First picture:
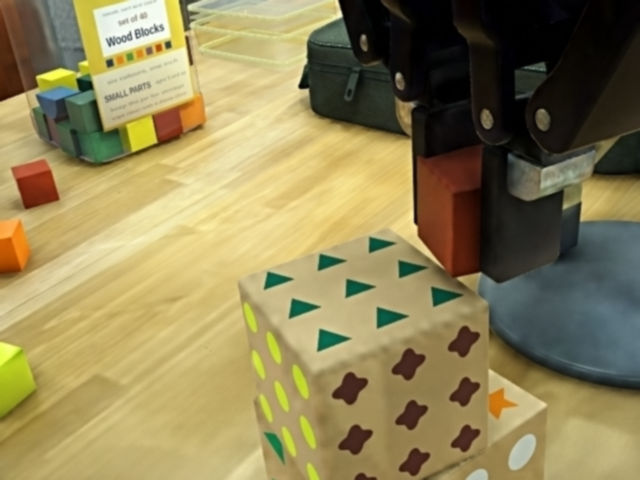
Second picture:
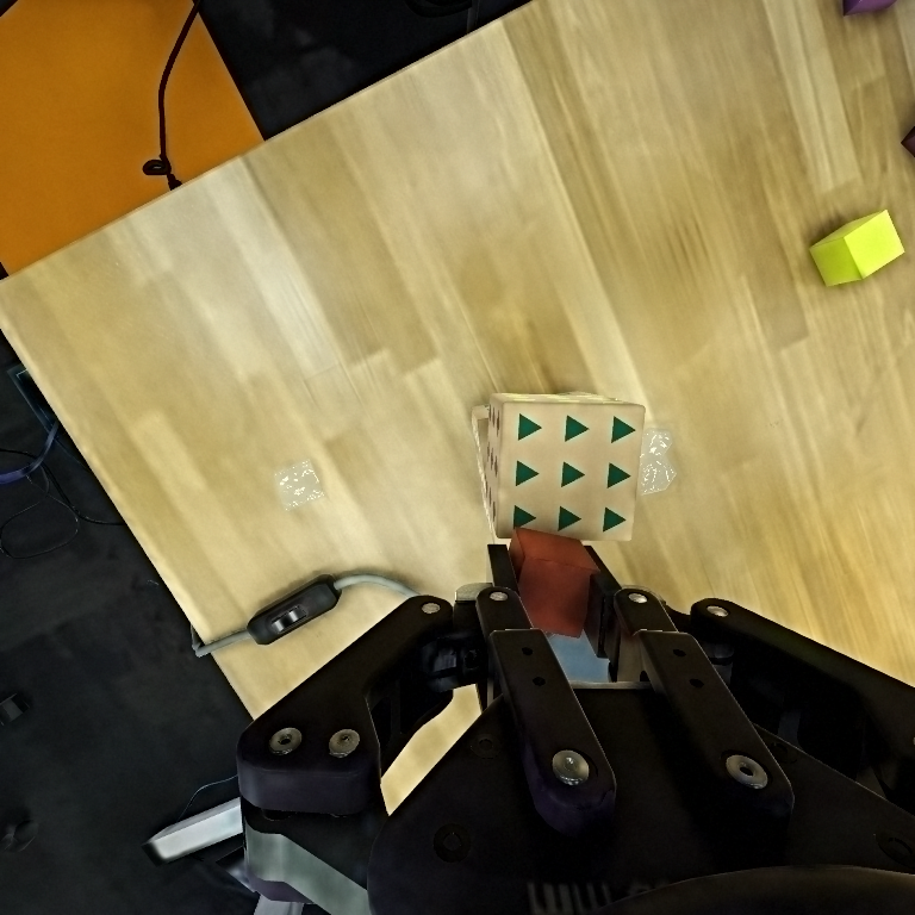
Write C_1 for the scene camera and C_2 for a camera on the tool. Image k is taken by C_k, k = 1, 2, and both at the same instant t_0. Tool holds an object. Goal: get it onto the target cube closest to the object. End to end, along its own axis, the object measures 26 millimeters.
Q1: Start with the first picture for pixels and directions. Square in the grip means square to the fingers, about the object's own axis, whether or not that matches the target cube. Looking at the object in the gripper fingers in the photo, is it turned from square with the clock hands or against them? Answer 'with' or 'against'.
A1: with
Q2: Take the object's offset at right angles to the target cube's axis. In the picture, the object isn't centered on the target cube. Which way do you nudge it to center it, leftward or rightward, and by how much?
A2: Leftward, 33.7 mm
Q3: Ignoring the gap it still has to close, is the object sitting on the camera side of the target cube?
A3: No
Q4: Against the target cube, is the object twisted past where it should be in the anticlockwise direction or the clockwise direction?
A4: clockwise
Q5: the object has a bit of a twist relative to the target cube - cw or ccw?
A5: cw
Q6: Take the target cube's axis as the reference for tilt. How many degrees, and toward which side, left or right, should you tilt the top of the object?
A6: 2 degrees, left
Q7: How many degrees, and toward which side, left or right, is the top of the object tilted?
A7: 2 degrees, right
